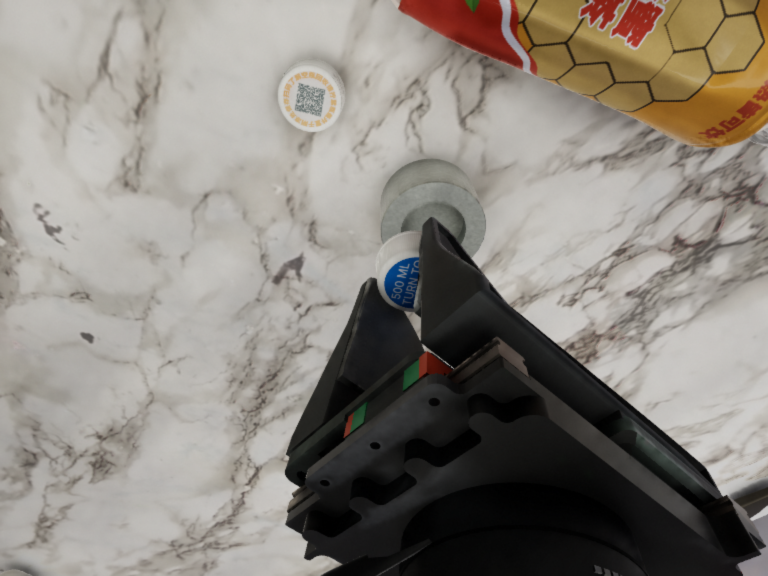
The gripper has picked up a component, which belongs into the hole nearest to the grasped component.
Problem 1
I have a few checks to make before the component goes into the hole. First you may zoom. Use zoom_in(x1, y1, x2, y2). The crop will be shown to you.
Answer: zoom_in(290, 120, 500, 330)
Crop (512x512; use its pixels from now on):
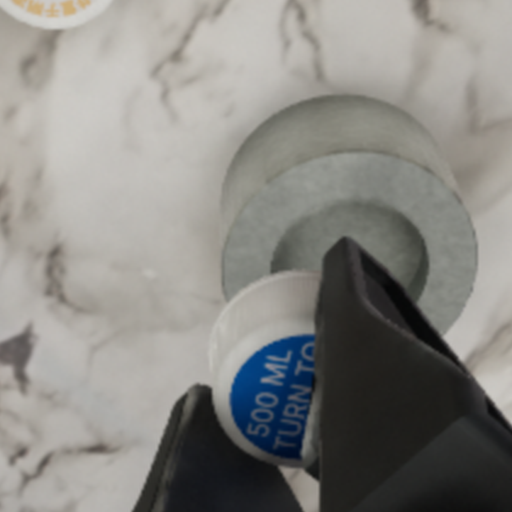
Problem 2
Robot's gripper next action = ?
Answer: Shift the component 11.3 mm to the right and 9.2 mm away from the viewer. Then guide it straight in.
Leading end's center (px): (300,349)
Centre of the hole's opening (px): (349,271)
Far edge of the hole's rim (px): (359,338)
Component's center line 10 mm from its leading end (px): (304,382)
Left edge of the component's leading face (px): (210,364)
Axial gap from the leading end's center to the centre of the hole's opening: 40.8 mm
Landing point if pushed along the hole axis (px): (287,241)
